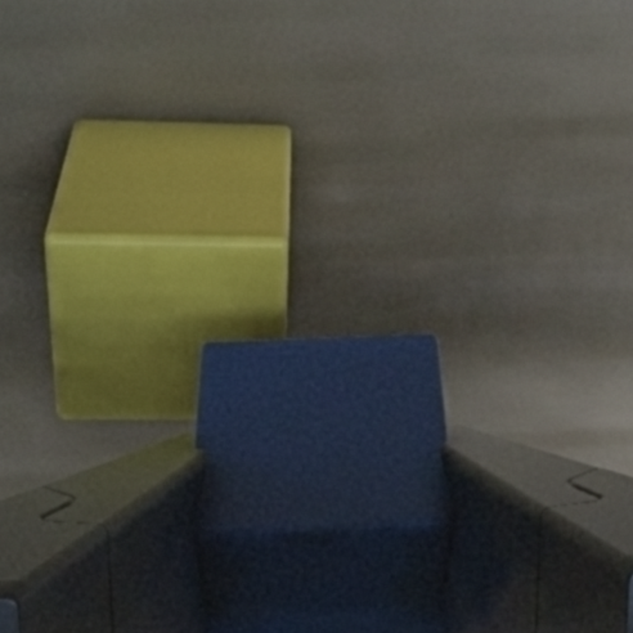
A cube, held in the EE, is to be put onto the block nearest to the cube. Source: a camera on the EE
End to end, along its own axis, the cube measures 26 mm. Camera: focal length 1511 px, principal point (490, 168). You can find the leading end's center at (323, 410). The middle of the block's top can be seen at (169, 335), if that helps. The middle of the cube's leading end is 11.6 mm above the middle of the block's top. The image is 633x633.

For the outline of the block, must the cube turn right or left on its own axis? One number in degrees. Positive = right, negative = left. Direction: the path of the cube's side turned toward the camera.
+3
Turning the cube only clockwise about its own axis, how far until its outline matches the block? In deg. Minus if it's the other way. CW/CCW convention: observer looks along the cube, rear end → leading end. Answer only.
+3
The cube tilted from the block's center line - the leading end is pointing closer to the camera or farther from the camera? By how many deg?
closer, 7°
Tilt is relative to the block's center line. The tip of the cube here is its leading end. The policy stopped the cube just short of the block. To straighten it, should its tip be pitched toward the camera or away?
Its tip should be pitched away from the camera.
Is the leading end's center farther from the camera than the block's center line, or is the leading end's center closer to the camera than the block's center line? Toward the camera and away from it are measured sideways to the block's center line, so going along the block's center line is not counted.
farther
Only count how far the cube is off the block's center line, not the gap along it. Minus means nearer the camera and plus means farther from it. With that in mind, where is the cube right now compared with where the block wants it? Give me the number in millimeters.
+0.8 mm
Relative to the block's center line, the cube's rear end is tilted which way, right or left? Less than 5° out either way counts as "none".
none
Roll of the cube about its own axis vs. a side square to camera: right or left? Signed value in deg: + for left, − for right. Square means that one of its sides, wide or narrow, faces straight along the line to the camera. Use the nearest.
+1
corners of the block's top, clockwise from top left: (41, 236), (289, 241), (284, 424), (55, 423)
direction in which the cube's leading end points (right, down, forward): [-0.10, -0.62, 0.78]
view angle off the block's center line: 38°
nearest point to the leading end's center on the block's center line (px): (160, 399)
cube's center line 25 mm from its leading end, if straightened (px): (324, 577)
